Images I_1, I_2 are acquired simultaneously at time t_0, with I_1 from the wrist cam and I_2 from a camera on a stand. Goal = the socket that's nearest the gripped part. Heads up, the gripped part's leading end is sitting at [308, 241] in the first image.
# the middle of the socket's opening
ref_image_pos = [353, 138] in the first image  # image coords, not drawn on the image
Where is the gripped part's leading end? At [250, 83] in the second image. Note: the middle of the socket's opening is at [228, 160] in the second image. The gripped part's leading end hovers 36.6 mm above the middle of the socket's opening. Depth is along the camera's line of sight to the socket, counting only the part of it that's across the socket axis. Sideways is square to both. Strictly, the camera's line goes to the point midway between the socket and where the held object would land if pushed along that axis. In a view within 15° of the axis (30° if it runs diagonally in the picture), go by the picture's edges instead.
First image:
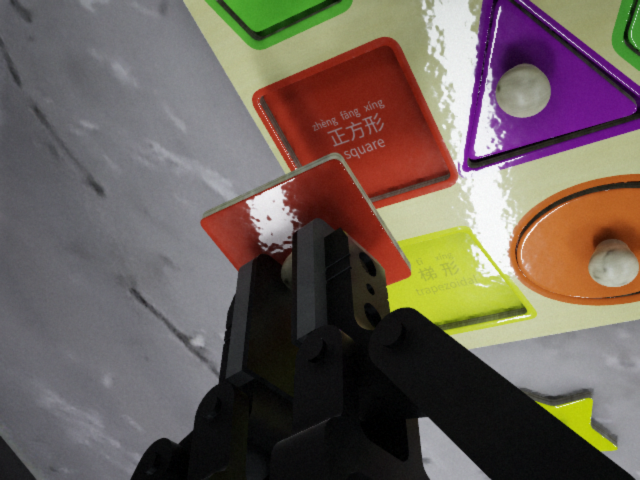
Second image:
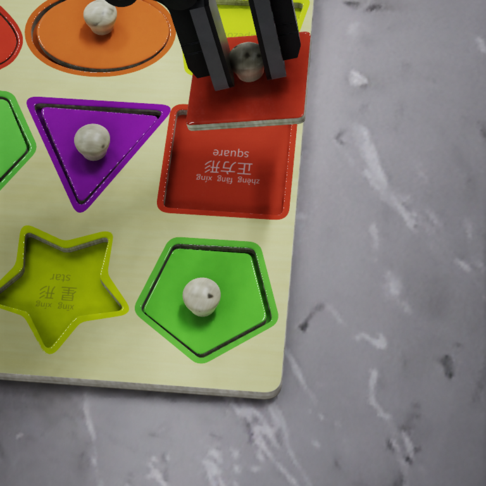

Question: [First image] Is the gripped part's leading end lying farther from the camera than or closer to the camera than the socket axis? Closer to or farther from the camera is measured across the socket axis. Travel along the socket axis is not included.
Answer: Farther
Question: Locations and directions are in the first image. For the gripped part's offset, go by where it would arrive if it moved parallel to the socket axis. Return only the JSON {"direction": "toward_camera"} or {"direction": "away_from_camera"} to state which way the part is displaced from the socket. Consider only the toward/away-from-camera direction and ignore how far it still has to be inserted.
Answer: {"direction": "away_from_camera"}
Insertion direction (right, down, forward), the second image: [0.03, 0.50, 0.87]
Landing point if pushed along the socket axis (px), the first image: [342, 171]
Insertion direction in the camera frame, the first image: [0.27, -0.58, 0.77]
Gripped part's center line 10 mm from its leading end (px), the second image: [245, 64]
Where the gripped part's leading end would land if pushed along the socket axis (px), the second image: [253, 142]
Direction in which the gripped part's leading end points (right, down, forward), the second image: [0.19, 0.60, 0.78]
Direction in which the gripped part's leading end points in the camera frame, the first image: [0.07, -0.61, 0.79]
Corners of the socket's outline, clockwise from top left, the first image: [255, 98], [389, 42], [453, 179], [324, 217]
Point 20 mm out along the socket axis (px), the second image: [226, 130]
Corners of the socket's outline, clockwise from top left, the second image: [176, 108], [292, 115], [282, 215], [162, 207]
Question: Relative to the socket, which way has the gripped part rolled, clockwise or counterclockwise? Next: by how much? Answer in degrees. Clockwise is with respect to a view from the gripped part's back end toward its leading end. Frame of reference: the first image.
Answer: Counterclockwise, 1°
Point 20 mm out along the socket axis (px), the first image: [336, 172]
